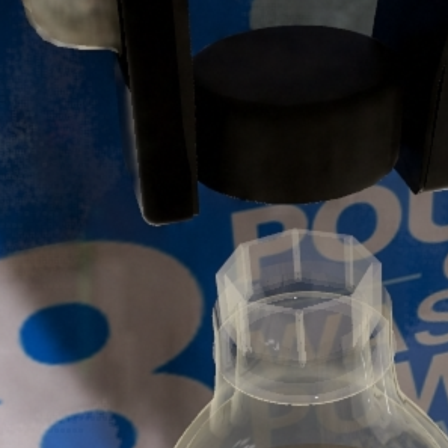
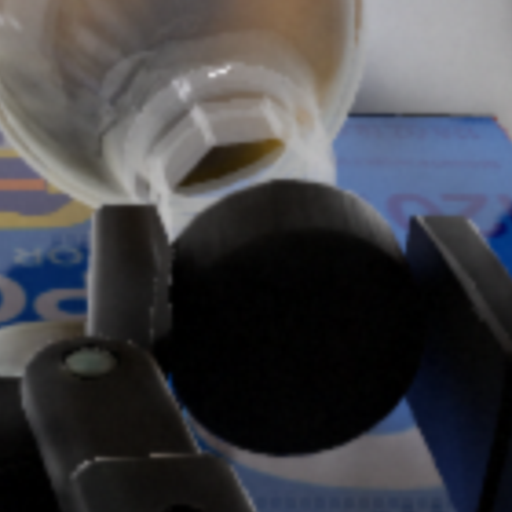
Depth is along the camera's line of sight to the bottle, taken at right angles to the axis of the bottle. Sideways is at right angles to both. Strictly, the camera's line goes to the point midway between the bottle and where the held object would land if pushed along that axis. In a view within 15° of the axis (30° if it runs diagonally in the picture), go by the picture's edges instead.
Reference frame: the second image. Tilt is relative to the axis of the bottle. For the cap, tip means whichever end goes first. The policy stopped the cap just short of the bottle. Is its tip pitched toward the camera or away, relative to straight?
Its tip is pitched away from the camera.
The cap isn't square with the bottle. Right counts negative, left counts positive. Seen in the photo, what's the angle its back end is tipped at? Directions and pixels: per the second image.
1.8°
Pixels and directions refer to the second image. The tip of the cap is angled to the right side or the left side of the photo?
It is angled to the right side.
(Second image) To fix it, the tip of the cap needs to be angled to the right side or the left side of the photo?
It needs to be angled to the left side.
